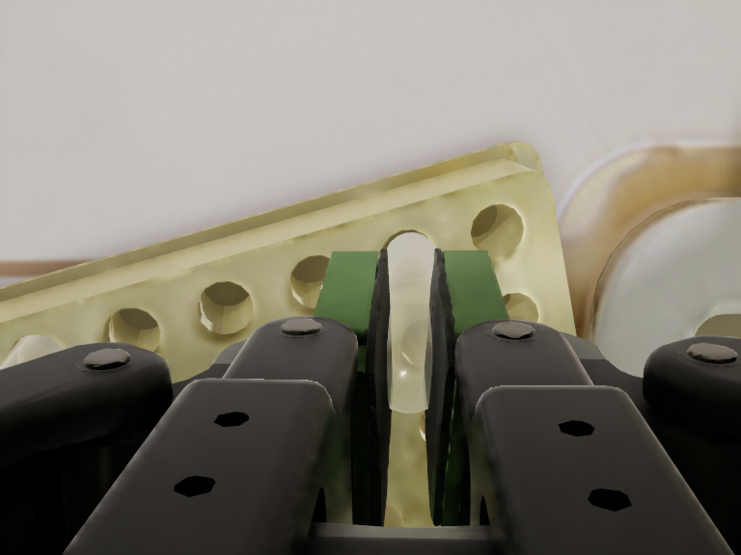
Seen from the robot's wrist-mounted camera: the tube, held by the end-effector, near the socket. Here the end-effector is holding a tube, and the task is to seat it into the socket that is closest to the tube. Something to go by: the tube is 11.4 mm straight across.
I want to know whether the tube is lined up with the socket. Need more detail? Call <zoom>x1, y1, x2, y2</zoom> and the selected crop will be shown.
<zoom>340, 160, 500, 320</zoom>
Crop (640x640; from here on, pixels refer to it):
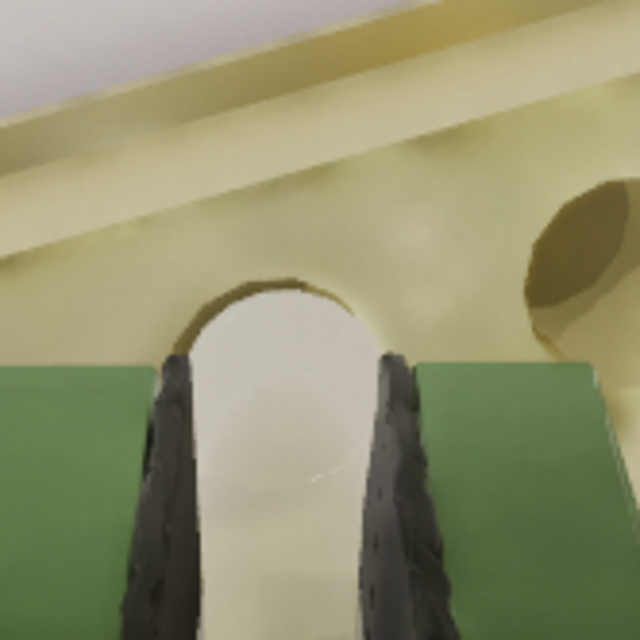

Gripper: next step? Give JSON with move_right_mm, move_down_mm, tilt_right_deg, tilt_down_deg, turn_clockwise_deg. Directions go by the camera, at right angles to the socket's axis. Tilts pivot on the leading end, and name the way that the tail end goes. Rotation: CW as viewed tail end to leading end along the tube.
{"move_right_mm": 0.0, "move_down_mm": 0.7, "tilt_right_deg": 11, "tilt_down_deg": 0, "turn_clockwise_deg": 0}
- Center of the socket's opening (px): [273, 385]
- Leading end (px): [285, 388]
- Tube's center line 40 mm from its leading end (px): [281, 619]
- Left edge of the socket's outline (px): [163, 388]
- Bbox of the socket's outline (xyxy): [165, 278, 380, 490]
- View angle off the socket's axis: 18°
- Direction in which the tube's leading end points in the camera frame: [0.05, -0.27, 0.96]
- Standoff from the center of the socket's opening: 4 mm
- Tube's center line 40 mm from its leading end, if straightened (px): [456, 611]
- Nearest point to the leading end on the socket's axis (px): [285, 400]
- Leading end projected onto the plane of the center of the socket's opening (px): [273, 373]
